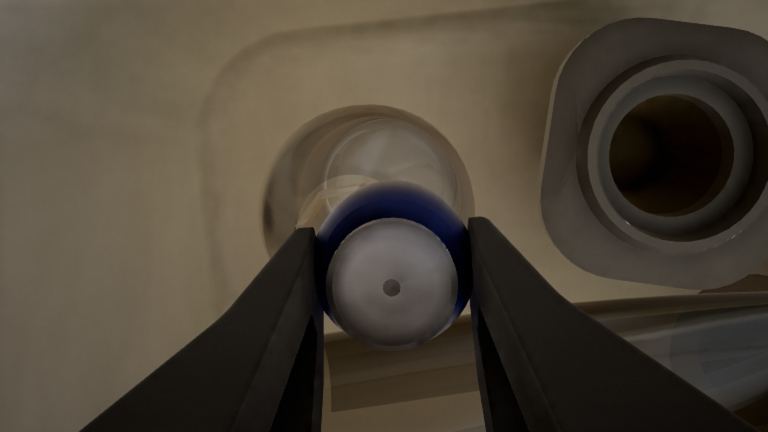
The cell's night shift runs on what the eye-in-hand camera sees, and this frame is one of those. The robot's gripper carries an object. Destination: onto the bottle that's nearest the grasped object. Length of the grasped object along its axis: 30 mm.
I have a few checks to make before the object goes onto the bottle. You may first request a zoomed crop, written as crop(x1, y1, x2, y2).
crop(220, 42, 610, 432)
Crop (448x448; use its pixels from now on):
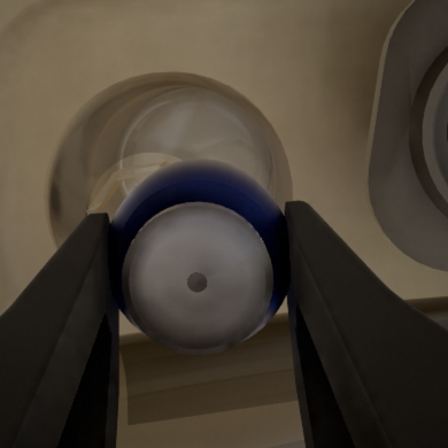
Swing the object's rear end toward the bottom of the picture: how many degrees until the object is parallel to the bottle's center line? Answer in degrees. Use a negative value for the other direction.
0
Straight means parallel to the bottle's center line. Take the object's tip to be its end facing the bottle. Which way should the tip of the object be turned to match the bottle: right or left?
Right
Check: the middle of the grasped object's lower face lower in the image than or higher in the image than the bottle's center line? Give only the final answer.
lower
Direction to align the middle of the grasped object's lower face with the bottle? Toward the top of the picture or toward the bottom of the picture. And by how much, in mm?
up, 0.8 mm
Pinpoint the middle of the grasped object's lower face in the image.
(199, 244)
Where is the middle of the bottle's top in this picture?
(146, 224)
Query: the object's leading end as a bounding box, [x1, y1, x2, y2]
[113, 158, 286, 329]
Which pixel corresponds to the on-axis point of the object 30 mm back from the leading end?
(197, 282)
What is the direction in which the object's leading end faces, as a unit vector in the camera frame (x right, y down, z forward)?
[0.02, -0.10, 0.99]
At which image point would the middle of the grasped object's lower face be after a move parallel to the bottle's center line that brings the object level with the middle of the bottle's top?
(203, 229)
